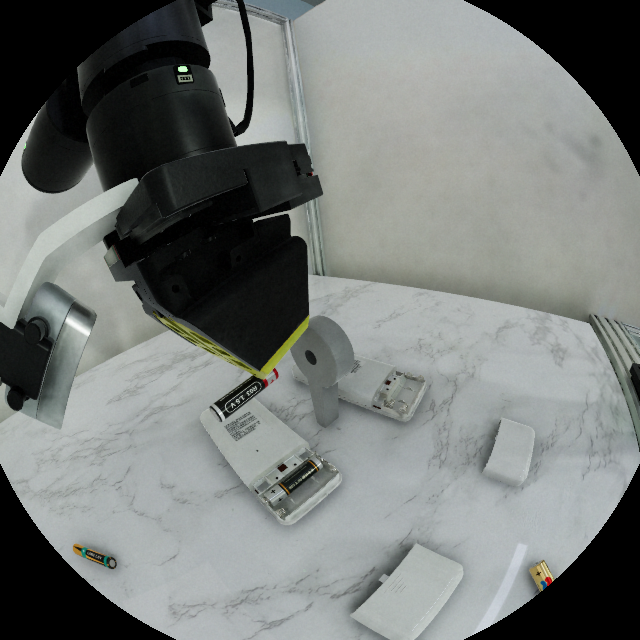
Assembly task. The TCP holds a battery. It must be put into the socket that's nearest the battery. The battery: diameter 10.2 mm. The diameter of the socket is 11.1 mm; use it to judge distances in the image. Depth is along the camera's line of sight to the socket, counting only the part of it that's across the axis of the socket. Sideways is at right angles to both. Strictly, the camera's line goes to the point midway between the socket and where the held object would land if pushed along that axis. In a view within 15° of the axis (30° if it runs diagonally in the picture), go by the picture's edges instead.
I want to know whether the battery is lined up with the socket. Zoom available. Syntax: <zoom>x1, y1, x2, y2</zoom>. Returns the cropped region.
<zoom>190, 260, 340, 410</zoom>
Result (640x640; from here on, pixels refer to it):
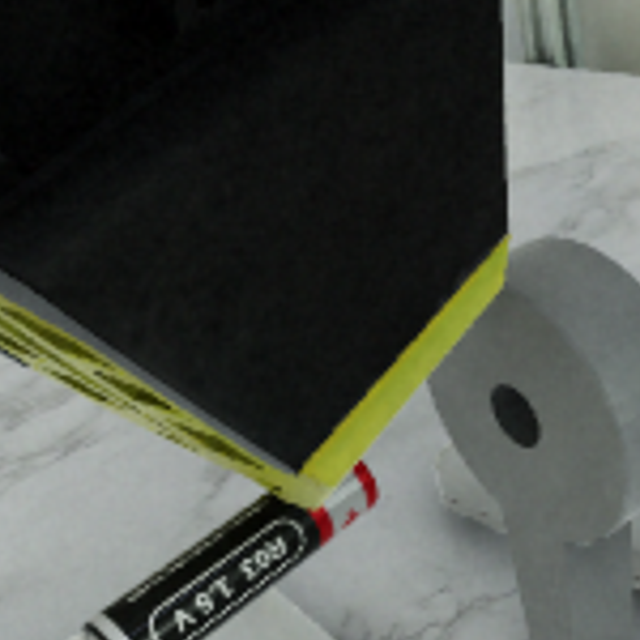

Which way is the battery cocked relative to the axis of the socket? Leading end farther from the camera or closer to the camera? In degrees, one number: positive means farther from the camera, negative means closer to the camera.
7.9

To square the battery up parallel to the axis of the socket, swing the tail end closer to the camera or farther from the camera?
Farther

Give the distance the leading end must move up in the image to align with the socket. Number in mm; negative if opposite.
-5

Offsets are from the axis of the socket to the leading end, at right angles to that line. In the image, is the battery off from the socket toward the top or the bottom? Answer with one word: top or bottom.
top

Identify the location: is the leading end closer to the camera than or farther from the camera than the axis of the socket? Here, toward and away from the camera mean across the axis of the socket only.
Closer

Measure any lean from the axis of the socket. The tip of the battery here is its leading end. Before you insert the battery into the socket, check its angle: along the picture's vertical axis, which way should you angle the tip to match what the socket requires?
Down

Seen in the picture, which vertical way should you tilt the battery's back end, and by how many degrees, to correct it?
Up, 6.2°

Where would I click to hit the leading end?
(359, 471)

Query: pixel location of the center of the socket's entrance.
(515, 416)

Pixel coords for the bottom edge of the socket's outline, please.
(533, 447)

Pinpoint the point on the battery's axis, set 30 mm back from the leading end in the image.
(195, 594)

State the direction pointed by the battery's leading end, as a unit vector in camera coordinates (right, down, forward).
[0.58, -0.40, 0.71]

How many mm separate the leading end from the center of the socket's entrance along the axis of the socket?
28 mm

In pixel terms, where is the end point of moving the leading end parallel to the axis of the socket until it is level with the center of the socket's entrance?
(509, 383)

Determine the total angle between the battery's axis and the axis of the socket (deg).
10.0 degrees
